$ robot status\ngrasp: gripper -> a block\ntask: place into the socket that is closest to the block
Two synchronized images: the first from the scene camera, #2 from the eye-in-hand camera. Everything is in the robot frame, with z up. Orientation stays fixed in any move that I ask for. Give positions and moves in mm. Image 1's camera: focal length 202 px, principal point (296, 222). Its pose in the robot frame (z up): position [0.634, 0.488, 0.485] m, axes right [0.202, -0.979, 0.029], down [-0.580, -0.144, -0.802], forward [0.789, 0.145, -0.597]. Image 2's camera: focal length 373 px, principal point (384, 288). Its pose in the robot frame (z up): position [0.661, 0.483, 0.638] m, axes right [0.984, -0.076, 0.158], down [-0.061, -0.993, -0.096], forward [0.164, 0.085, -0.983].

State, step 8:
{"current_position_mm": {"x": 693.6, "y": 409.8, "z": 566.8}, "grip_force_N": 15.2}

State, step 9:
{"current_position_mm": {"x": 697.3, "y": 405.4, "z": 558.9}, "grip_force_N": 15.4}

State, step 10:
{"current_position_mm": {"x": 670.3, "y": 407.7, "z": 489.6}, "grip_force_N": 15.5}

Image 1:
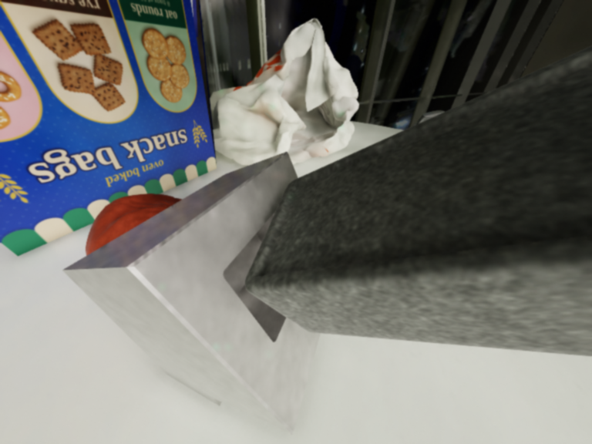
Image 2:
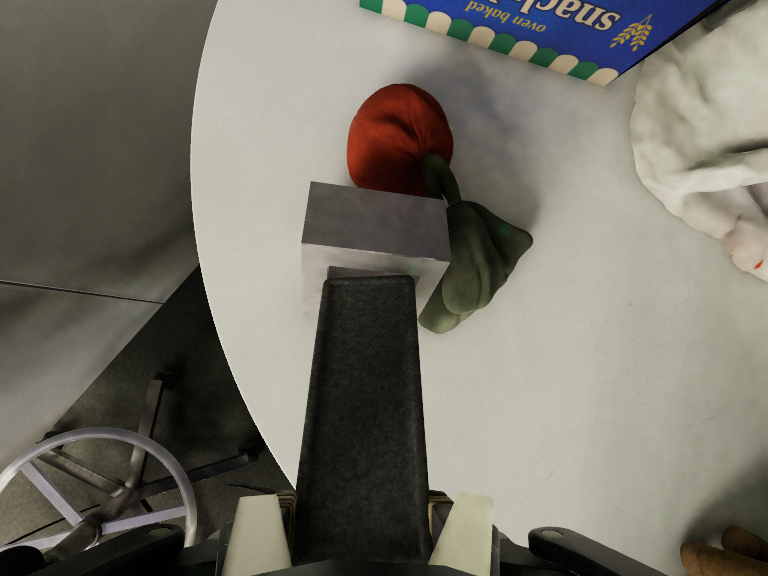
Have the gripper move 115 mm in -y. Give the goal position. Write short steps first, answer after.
Now at {"x": 670.3, "y": 407.7, "z": 489.6}
Move by {"x": 0.0, "y": -115.0, "z": 0.0}
x: 670.3 + 0.0 = 670.3
y: 407.7 - 115.0 = 292.7
z: 489.6 + 0.0 = 489.6
Answer: {"x": 670.3, "y": 292.7, "z": 489.6}
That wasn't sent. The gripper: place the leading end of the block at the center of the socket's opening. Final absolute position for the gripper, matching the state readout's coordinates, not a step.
{"x": 670.9, "y": 411.7, "z": 484.0}
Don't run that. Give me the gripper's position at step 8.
{"x": 693.6, "y": 409.8, "z": 566.8}
